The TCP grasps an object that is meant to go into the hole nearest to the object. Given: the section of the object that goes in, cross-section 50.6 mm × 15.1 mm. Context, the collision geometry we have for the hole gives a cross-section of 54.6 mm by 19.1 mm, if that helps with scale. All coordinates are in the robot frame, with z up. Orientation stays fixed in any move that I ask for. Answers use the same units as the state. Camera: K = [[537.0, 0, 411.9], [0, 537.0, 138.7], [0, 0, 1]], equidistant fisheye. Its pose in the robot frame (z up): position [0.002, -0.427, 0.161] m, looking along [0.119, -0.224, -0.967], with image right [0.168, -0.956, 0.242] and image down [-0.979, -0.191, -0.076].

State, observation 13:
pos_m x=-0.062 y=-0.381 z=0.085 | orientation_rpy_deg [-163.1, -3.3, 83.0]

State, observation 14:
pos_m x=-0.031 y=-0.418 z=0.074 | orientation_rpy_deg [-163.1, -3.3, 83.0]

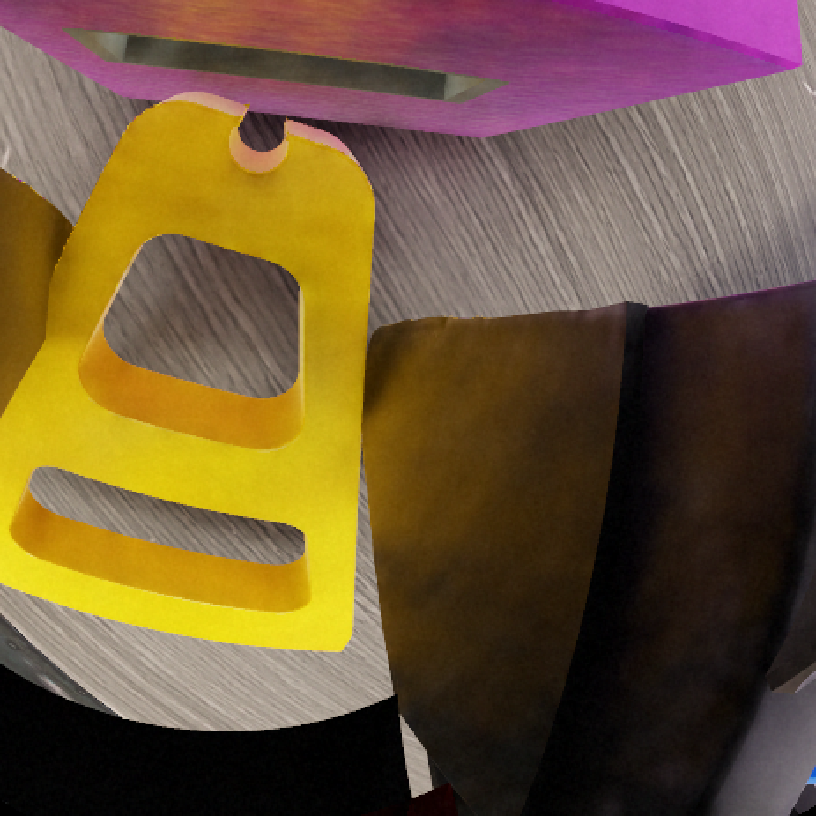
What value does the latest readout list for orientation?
[-163.1, -3.3, 83.0]
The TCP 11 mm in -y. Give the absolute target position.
x=-0.031 y=-0.429 z=0.074
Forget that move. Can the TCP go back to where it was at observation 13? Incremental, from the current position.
x=-0.031 y=0.037 z=0.011
